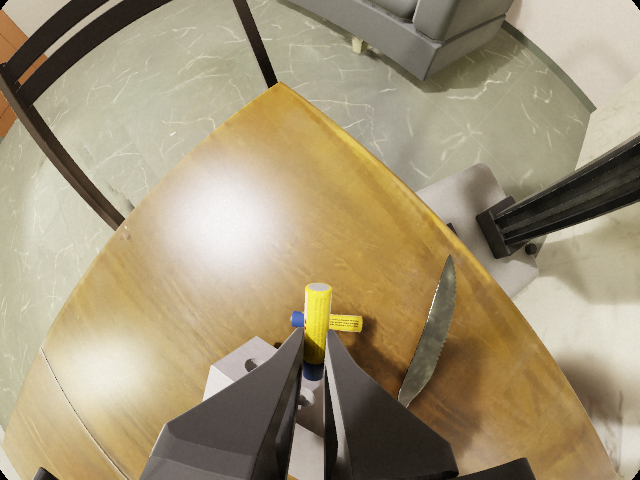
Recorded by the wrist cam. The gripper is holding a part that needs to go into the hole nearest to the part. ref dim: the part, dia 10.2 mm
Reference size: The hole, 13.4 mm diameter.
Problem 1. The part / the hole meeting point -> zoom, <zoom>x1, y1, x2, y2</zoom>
<zoom>250, 270, 400, 420</zoom>
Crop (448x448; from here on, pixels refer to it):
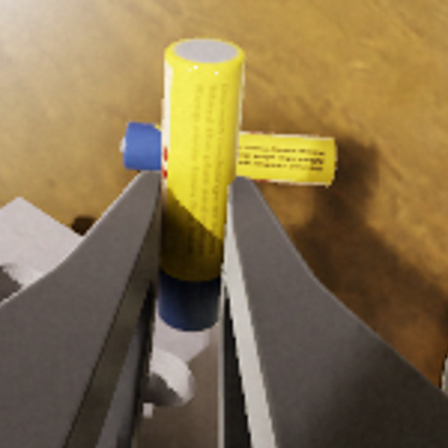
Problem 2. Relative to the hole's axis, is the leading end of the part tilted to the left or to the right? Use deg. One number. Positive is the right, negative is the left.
19
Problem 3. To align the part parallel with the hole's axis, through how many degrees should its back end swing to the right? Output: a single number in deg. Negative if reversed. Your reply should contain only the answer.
19
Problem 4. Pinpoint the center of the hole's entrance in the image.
(156,375)
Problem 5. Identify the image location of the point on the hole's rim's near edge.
(141,400)
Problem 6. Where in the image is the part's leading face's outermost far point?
(200,297)
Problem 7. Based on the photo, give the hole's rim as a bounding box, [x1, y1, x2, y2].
[116, 346, 195, 407]
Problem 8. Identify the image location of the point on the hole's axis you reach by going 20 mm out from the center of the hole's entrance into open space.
(203,291)
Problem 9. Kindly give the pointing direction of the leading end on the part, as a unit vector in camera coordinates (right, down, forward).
[-0.05, 0.98, 0.21]
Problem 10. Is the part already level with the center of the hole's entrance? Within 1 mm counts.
No
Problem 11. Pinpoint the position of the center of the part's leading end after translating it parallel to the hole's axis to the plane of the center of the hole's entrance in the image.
(156,375)
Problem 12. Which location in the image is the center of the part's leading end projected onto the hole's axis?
(189,316)
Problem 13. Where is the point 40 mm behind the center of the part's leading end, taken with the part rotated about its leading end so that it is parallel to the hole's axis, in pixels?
(304,101)
